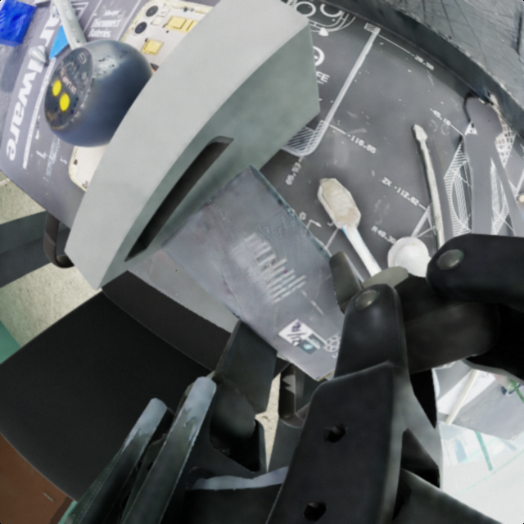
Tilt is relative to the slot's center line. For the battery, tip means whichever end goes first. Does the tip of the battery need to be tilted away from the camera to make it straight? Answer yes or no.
yes
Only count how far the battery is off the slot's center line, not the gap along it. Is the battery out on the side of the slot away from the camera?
Yes
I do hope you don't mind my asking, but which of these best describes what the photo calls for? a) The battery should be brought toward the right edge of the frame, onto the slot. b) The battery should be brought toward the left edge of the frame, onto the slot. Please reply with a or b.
b
